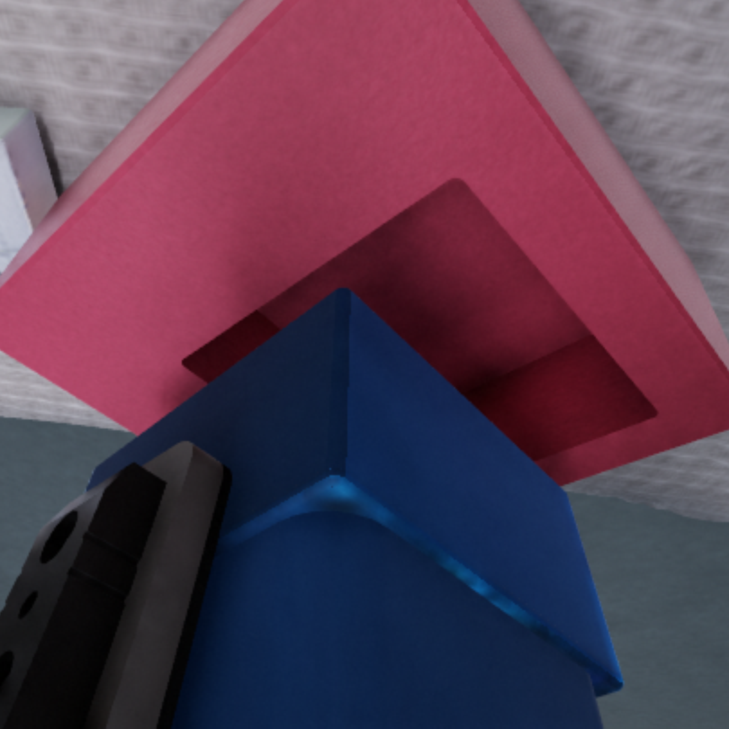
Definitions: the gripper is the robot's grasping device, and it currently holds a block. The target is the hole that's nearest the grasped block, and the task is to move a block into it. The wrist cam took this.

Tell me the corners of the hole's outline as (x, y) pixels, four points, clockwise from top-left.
(178, 362), (457, 173), (661, 415), (391, 514)

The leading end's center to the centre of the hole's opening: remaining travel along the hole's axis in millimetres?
18.2 mm

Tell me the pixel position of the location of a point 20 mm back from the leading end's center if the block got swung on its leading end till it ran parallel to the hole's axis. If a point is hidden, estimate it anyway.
(317, 585)

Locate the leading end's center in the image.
(331, 483)

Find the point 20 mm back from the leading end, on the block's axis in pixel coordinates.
(326, 579)

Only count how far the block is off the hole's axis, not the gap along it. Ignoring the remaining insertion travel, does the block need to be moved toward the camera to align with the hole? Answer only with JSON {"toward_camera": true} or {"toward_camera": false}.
{"toward_camera": true}

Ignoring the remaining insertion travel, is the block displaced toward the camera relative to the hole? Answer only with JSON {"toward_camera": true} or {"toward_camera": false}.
{"toward_camera": false}

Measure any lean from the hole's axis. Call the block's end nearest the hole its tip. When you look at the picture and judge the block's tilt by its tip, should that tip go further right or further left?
The tip should go further right.

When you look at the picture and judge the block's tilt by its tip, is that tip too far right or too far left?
The tip is too far left.

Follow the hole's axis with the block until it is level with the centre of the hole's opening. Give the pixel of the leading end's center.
(341, 409)

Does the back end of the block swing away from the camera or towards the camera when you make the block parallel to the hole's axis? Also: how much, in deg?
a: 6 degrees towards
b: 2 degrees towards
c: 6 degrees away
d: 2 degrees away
c

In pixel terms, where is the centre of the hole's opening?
(415, 388)
